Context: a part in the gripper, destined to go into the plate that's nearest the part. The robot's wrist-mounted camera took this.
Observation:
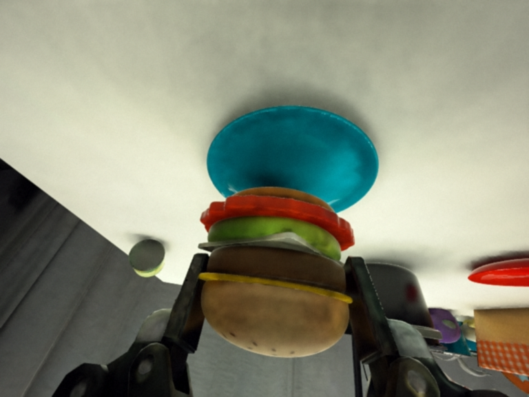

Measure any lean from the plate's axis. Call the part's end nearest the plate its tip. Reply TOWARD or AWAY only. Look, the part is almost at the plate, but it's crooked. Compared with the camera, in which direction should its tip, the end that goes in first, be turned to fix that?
AWAY

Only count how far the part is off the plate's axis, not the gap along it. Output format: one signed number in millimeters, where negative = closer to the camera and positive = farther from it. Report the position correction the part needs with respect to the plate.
-4

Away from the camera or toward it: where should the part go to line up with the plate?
Toward it

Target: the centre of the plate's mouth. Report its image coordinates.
(288, 182)

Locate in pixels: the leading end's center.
(278, 212)

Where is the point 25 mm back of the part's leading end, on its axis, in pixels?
(273, 254)

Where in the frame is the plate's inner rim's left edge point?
(214, 177)

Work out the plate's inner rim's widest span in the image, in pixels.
162

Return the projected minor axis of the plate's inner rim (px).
106

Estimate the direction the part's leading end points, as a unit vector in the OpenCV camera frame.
[0.12, -0.88, 0.46]

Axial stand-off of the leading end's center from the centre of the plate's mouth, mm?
19 mm

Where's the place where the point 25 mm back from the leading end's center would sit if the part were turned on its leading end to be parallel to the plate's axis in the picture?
(274, 253)

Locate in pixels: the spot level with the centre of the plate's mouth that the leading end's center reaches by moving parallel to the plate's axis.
(280, 186)
